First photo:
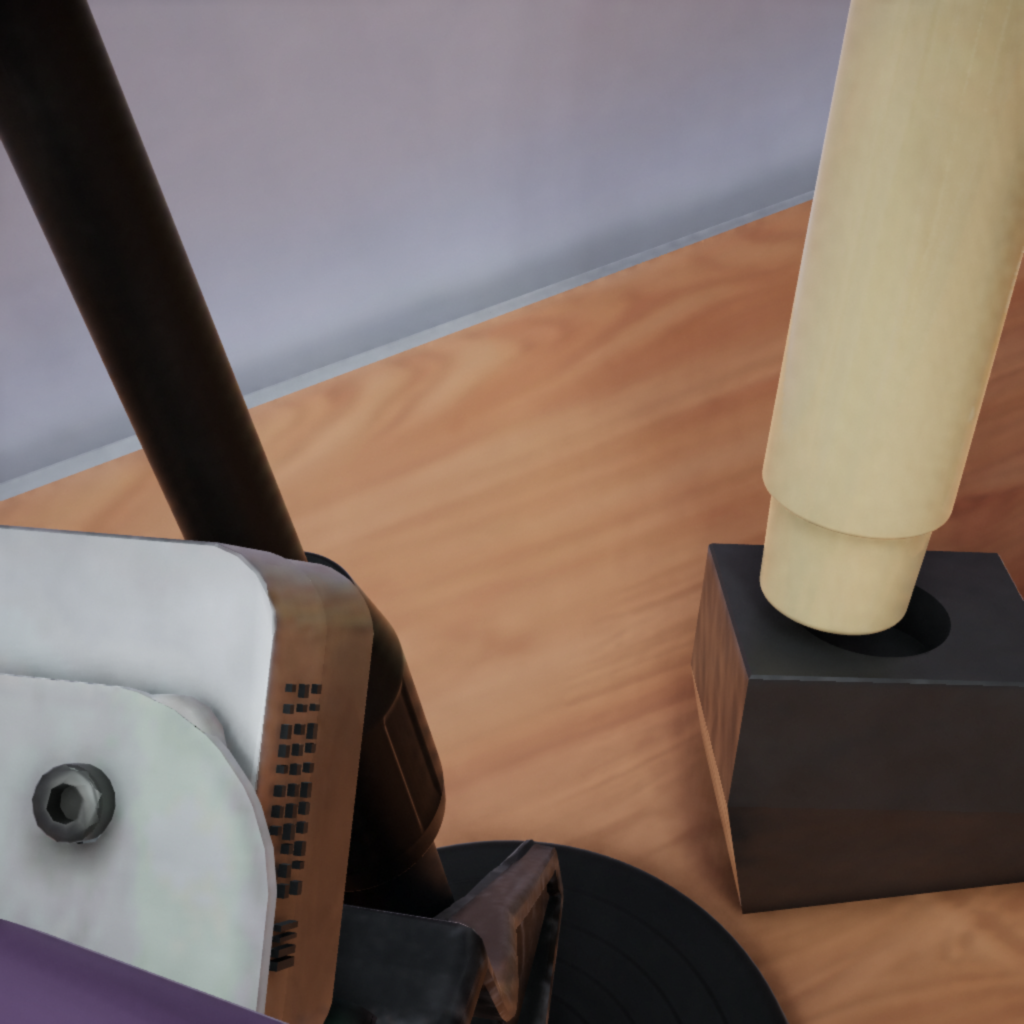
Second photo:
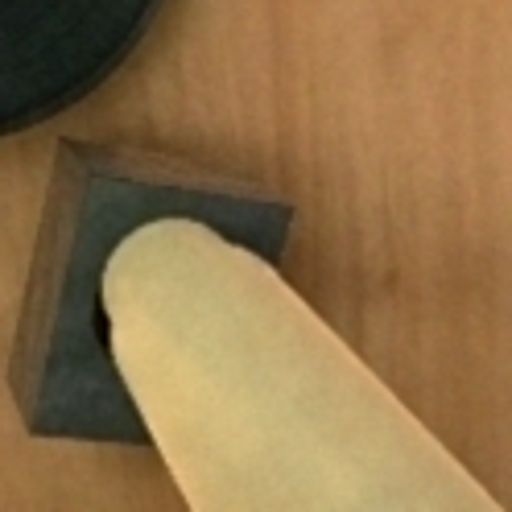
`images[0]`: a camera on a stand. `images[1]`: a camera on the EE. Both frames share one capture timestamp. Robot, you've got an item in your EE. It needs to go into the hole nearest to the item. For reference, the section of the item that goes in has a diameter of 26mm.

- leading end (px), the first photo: [831, 596]
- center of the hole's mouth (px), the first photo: [870, 612]
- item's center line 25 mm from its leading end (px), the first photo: [861, 468]
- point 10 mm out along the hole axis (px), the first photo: [879, 562]
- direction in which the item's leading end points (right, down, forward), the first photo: [-0.11, 0.86, 0.50]
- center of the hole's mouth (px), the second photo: [162, 312]
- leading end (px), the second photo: [167, 280]
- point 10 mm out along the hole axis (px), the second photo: [178, 332]
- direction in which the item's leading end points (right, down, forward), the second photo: [-0.31, -0.35, 0.89]
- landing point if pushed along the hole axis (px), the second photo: [160, 272]
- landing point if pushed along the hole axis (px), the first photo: [827, 618]

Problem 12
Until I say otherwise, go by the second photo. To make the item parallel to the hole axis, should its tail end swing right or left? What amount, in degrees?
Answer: 1.1 degrees right

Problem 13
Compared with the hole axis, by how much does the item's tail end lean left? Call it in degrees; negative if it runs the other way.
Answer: 1.1

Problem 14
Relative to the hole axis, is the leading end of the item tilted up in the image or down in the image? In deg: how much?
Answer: 1.7 degrees up

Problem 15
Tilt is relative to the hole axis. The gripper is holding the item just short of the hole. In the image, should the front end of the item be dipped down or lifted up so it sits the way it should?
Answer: down

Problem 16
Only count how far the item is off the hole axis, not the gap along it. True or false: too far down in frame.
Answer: False
